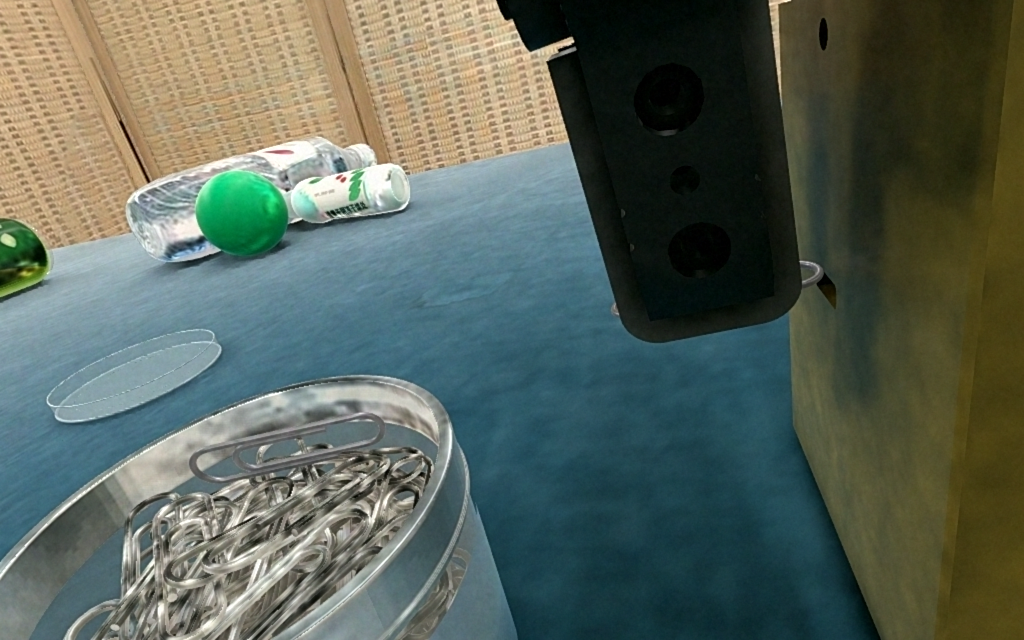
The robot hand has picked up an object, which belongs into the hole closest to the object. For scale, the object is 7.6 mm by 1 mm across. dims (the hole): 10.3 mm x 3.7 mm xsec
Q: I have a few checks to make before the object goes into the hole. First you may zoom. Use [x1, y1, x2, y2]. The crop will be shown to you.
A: [750, 170, 910, 330]
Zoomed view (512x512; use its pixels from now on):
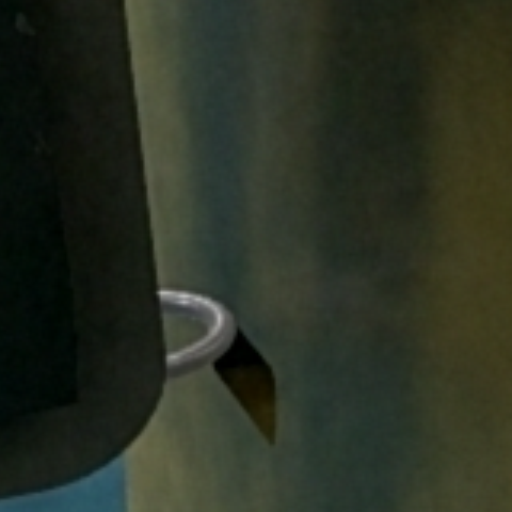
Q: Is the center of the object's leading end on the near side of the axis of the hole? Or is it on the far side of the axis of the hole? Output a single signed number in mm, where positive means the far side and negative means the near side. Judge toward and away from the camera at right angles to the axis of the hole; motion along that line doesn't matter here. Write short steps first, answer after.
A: Leading end at (232, 317), hole at (241, 369)
Gap along the axis ≈ 1.5 mm
Pushed straight in, it lands at (271, 312)
Its miss has a component of 36.7 px to the near side
Scale that way ≈ 6.34 px/mm
Offset = 36.7 / 6.34 = 5.8 mm
So: -5.8
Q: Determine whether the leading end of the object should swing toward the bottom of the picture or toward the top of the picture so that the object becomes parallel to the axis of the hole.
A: Down
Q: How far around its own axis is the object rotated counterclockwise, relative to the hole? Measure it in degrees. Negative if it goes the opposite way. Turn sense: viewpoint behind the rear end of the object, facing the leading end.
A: -4
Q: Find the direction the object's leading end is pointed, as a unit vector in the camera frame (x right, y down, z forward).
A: [0.94, -0.20, -0.29]
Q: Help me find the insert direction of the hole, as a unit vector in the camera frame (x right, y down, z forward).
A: [0.96, -0.12, -0.27]
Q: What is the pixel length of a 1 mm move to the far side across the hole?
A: 5.9
